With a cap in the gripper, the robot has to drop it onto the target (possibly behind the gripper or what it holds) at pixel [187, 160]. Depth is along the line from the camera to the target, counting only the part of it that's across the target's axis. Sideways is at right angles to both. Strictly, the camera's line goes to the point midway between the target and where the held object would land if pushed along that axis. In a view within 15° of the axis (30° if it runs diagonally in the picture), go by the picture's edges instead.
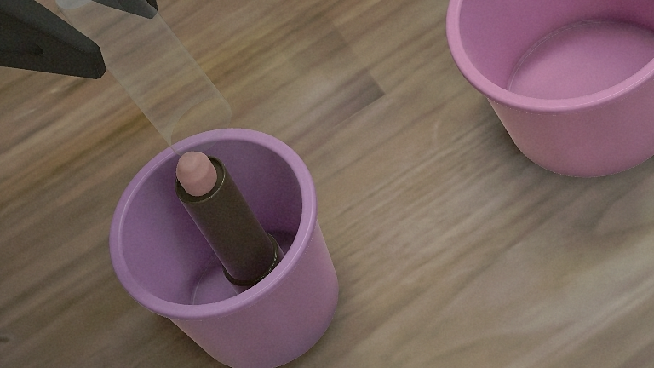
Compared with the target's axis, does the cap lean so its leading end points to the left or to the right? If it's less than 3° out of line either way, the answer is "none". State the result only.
Right

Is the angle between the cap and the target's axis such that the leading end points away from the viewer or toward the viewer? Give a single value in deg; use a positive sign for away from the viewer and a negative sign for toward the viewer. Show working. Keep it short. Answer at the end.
If it were straight, the cap would be seen about 40° from end-on
It's seen about 52° from end-on
Its tail end leans 52 - 40 = 12° away from the viewer, so its leading end points toward the viewer
Answer: -12

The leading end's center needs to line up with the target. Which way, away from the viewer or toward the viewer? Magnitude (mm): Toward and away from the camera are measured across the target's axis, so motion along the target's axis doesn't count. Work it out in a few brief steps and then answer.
Leading end at (201, 126), target at (187, 160)
Gap along the axis ≈ 6.6 mm
Pushed straight on, it lands at (209, 139)
Its miss has a component of 5.5 px away from the viewer
Scale that way ≈ 2.79 px/mm
Offset = 5.5 / 2.79 = 2.0 mm
Answer: Toward, 2.0 mm
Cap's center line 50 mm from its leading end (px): (103, 7)
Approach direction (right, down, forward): [0.29, 0.52, 0.80]
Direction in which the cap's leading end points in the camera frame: [0.45, 0.59, 0.67]
